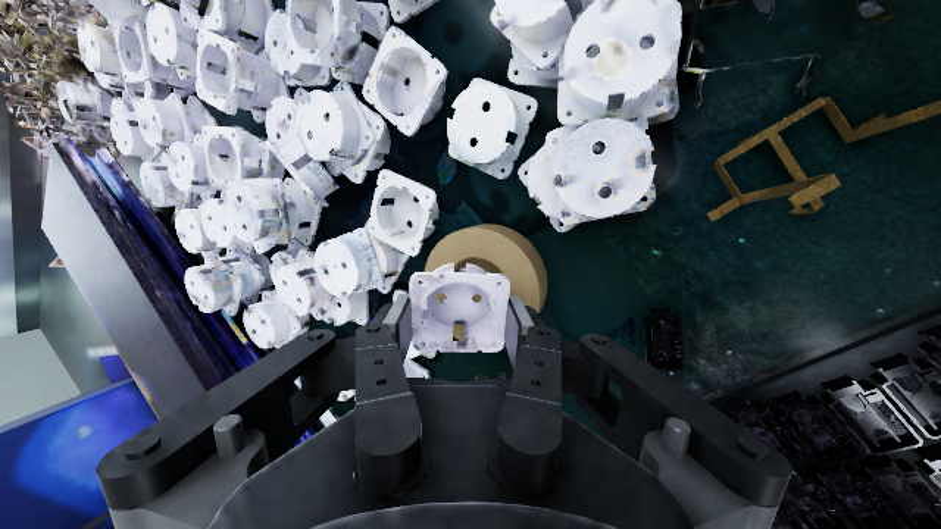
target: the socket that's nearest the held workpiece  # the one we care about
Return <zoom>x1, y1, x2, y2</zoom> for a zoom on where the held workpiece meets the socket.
<zoom>410, 210, 560, 360</zoom>
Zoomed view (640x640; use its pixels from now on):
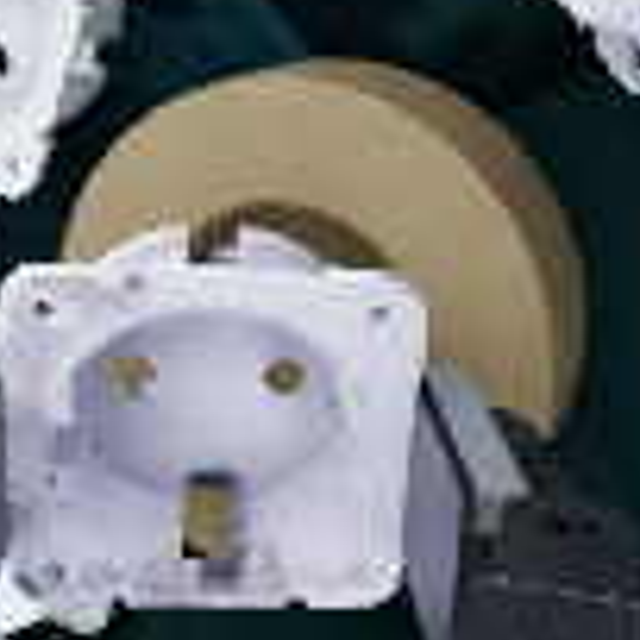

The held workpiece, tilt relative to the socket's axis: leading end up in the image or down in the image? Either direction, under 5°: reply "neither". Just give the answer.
Up

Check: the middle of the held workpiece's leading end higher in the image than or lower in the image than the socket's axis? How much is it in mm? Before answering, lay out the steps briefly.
Leading end at (209,369), socket at (283,344)
Gap along the axis ≈ 23.7 mm
Pushed straight in, it lands at (282,317)
Its miss has a component of 26.8 px up in the image
Scale that way ≈ 6.61 px/mm
Offset = 26.8 / 6.61 = 4.1 mm
Final answer: Higher, 4.1 mm

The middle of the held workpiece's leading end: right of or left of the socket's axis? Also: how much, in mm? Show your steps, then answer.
Leading end at (209,369), socket at (283,344)
Gap along the axis ≈ 23.7 mm
Pushed straight in, it lands at (282,317)
Its miss has a component of 1.9 px left
Scale that way ≈ 6.46 px/mm
Offset = 1.9 / 6.46 = 0.3 mm
Final answer: Left, 0.3 mm

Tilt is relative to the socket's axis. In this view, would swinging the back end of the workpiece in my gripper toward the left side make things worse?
No

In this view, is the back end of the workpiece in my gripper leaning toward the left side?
No

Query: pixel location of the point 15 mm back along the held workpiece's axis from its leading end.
(208,434)

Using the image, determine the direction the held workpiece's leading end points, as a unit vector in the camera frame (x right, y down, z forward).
[-0.03, -0.41, 0.91]
